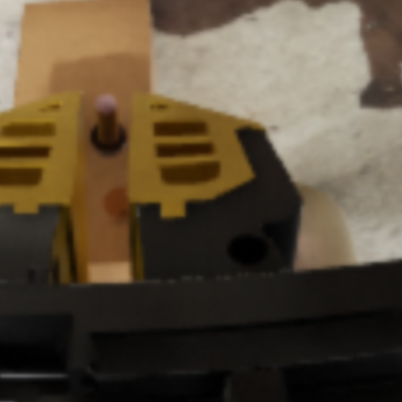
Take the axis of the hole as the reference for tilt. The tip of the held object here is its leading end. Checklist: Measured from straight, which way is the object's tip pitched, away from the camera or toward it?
The tip is pitched 11° away from the camera.

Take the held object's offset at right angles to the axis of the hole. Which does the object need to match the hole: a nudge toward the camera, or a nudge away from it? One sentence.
It needs a nudge toward the camera.
